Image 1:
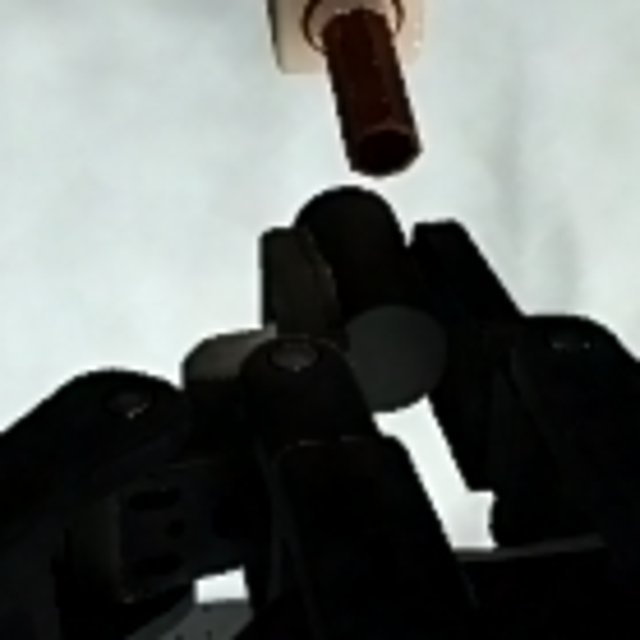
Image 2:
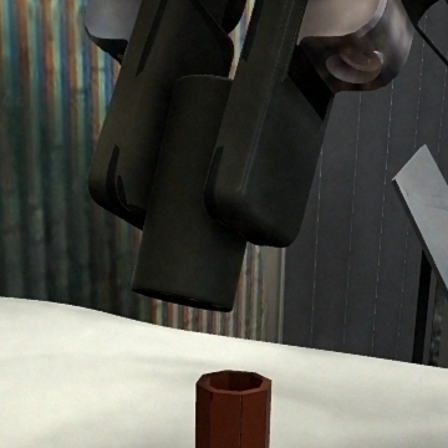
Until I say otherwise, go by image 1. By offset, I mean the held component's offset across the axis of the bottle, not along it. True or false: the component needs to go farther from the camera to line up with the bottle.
False
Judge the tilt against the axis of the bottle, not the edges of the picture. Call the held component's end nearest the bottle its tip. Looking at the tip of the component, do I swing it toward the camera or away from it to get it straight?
Toward
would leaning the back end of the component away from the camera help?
yes
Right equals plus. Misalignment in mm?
-8.7 mm
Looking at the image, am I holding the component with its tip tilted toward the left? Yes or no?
Yes
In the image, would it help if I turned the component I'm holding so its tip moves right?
Yes
